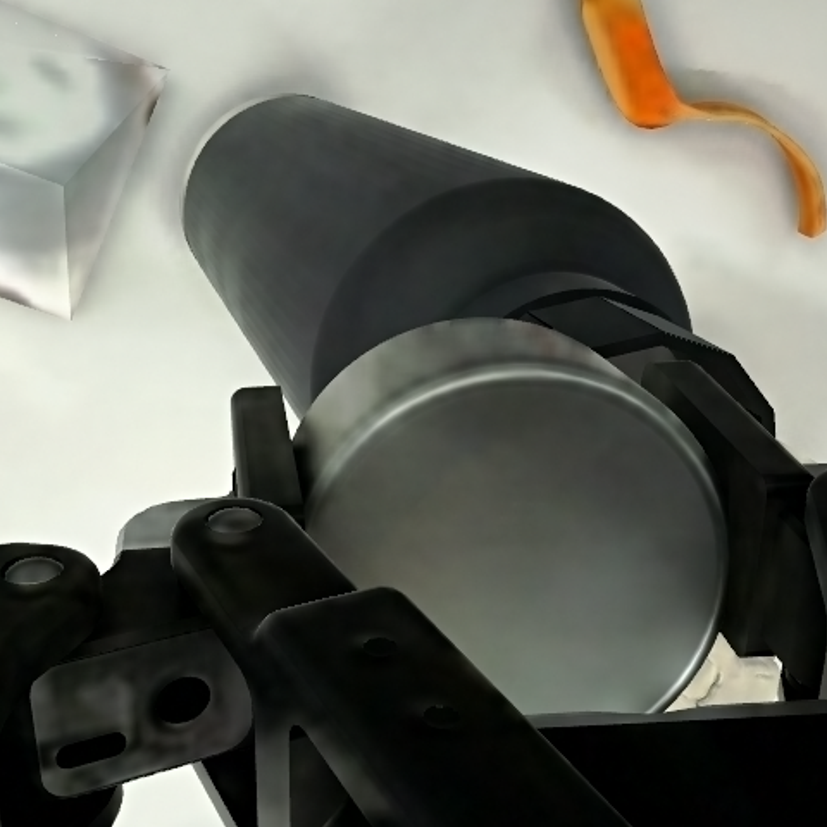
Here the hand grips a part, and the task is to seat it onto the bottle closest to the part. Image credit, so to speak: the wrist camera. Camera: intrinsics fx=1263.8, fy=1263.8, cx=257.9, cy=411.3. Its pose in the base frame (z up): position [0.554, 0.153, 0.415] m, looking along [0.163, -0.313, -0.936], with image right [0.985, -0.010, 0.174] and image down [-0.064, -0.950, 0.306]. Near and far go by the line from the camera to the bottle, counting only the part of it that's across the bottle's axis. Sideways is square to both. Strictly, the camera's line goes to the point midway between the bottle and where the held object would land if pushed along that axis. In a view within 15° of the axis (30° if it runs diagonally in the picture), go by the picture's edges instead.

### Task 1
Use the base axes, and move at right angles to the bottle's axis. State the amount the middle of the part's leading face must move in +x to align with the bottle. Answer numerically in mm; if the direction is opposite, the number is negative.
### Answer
+30
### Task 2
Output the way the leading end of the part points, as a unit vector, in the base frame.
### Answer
[0.16, -0.05, -0.99]
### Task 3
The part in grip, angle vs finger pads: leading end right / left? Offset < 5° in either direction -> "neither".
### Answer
neither
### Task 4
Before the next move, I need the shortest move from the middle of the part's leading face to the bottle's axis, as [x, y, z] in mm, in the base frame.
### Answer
[29.9, -4.0, 0.0]
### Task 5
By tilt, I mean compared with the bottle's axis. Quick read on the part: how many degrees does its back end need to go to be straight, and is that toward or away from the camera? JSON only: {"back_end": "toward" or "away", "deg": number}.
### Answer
{"back_end": "away", "deg": 9}
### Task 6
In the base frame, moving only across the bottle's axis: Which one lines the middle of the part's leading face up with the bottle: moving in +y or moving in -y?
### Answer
-y
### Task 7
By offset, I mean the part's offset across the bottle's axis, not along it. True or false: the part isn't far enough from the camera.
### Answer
True
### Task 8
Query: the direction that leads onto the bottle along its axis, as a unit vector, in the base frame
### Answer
[0.00, 0.00, -1.00]
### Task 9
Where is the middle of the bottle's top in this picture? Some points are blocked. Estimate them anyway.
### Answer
(638, 481)
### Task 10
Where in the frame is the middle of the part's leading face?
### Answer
(472, 509)
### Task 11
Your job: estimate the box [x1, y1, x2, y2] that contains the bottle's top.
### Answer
[492, 334, 778, 618]
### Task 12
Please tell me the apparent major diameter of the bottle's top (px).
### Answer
307 px
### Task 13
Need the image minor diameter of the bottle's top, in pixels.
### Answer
259 px
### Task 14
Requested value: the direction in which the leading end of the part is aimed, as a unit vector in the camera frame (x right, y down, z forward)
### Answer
[-0.02, -0.26, 0.97]
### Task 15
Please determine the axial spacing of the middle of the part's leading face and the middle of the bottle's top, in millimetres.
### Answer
14 mm
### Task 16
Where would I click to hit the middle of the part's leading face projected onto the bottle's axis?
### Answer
(687, 520)
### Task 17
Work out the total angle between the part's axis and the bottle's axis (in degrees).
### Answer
10°
